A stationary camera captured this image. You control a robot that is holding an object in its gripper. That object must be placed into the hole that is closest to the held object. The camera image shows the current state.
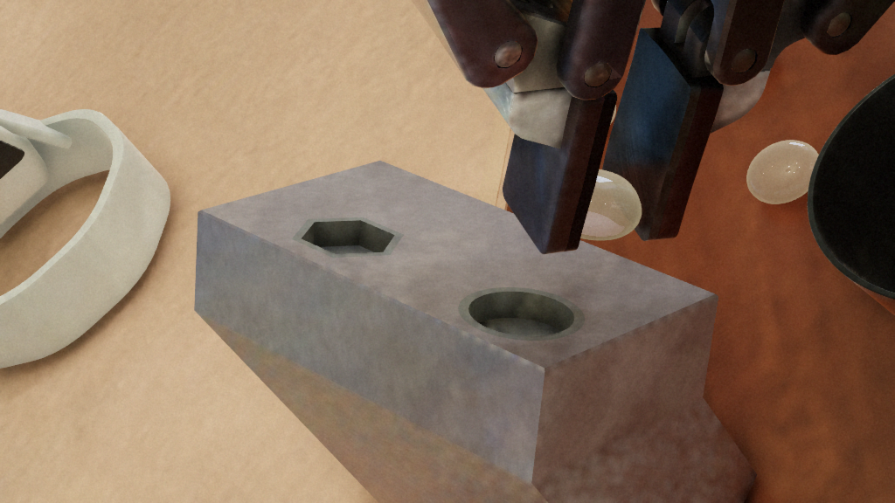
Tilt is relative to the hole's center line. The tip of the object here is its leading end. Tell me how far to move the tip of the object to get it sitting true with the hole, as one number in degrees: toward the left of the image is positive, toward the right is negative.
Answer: -2°
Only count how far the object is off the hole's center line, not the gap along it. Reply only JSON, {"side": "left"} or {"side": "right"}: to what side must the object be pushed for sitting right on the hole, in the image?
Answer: {"side": "left"}
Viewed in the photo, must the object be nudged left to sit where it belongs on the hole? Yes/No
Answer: Yes
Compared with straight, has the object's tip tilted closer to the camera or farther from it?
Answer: Farther from the camera.
